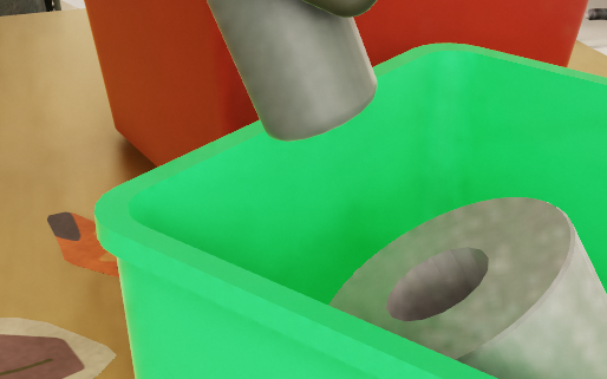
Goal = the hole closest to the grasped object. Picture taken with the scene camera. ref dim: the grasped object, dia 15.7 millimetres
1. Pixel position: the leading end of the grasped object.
(324, 116)

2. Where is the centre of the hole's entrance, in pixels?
(436, 283)

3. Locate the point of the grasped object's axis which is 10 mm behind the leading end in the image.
(295, 45)

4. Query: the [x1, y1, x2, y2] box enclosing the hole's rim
[387, 247, 488, 321]

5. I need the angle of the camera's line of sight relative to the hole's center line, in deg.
61.2°

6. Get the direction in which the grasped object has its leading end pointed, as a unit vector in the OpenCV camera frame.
[0.39, 0.79, 0.48]

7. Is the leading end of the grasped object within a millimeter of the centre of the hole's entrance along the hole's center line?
no

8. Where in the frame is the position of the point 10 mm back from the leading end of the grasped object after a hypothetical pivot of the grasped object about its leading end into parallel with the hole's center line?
(285, 50)

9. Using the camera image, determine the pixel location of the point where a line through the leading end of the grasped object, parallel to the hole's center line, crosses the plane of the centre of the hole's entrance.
(433, 299)

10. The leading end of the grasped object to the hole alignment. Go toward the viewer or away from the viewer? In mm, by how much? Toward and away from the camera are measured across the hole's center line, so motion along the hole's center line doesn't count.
away, 4 mm

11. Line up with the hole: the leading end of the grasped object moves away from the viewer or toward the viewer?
away

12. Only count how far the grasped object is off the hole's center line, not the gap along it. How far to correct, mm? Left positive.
-2 mm

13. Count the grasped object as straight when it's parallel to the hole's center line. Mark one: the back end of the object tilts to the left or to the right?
right

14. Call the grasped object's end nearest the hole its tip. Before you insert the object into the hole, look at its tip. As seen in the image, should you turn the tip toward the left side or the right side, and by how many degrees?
The right side, 8.1 degrees

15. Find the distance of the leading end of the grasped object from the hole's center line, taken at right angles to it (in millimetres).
4 mm
